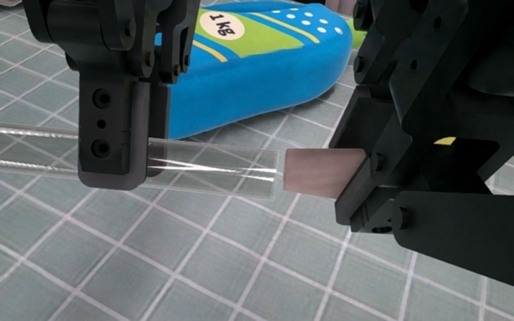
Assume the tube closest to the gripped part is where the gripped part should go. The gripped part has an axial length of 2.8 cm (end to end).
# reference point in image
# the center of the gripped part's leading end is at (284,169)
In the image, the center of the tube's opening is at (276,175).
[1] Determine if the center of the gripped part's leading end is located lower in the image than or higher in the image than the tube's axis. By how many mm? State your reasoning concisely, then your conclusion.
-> Leading end at (284,169), tube at (276,175)
Gap along the axis ≈ 2.5 mm
Pushed straight in, it lands at (277,168)
Its miss has a component of 7.2 px toward the top of the picture
Scale that way ≈ 2.68 px/mm
Offset = 7.2 / 2.68 = 2.7 mm
Answer: Higher, 2.7 mm
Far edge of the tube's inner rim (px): (275,175)
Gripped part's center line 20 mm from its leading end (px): (339,173)
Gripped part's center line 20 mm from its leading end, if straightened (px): (339,175)
